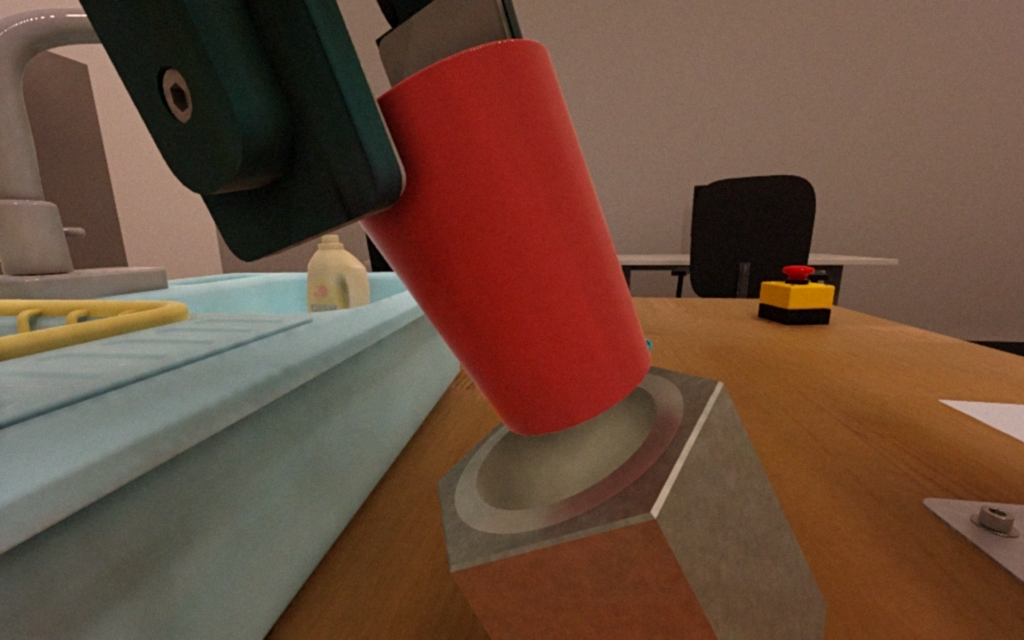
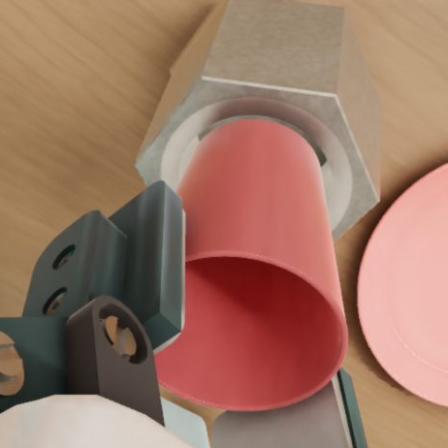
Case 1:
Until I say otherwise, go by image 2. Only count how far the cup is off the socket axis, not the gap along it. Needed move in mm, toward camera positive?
-7.0 mm

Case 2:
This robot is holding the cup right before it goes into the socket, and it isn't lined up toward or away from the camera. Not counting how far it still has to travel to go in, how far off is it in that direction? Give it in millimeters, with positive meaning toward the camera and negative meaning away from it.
+7.0 mm

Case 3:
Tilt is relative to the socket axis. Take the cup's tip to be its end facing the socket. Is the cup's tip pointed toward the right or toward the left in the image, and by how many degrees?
Toward the left, 3°

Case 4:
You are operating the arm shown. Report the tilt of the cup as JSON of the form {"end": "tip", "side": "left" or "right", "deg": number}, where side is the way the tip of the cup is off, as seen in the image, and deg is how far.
{"end": "tip", "side": "left", "deg": 3}

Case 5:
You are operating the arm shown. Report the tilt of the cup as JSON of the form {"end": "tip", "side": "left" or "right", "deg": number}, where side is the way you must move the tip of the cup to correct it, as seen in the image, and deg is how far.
{"end": "tip", "side": "right", "deg": 3}
